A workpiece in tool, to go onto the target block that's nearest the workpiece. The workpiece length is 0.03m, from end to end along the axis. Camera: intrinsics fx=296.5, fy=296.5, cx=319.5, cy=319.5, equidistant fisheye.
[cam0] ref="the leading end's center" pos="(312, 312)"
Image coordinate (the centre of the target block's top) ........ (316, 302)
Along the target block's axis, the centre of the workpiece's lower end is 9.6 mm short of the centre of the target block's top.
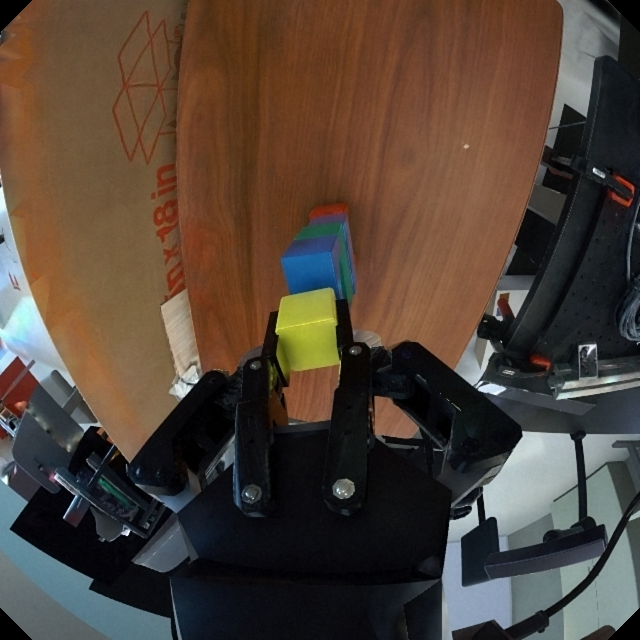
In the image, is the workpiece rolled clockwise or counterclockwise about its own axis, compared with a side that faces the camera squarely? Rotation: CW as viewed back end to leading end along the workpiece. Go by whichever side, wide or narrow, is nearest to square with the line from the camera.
counterclockwise

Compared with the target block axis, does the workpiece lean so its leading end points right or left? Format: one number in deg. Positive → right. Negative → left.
-10

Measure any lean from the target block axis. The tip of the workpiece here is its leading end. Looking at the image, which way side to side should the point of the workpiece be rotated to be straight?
Right

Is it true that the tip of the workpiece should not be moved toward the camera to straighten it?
No

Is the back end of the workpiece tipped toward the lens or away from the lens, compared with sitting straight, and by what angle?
Toward the lens, 3°
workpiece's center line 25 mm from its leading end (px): (312, 341)
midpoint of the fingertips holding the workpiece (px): (312, 318)
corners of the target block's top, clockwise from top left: (279, 258), (331, 251), (348, 341), (303, 343)
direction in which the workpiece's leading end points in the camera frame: [-0.01, -0.58, 0.81]
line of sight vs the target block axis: 34°
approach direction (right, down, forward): [0.16, -0.57, 0.80]
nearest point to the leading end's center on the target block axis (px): (312, 311)
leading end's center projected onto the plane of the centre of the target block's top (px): (315, 303)
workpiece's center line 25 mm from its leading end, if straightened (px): (303, 341)
